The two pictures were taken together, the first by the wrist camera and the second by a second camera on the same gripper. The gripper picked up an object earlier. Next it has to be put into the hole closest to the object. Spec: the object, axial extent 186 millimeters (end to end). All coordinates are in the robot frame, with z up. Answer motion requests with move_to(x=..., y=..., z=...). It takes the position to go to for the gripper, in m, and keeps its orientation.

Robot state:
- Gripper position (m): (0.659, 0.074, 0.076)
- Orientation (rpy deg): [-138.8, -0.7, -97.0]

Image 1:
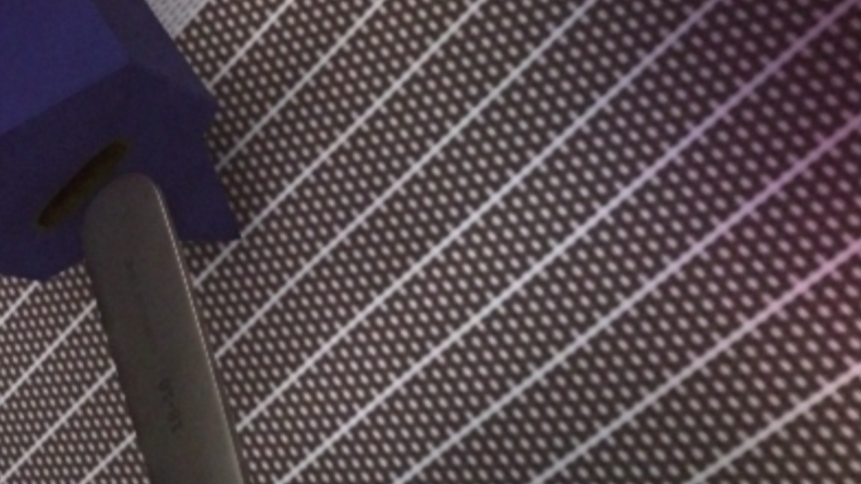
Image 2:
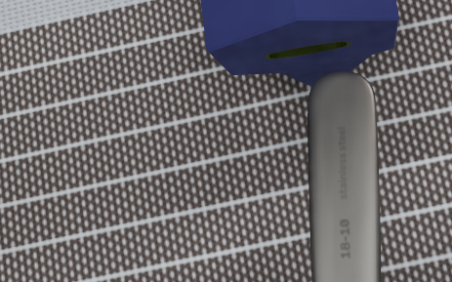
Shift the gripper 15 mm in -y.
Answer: move_to(x=0.659, y=0.059, z=0.076)
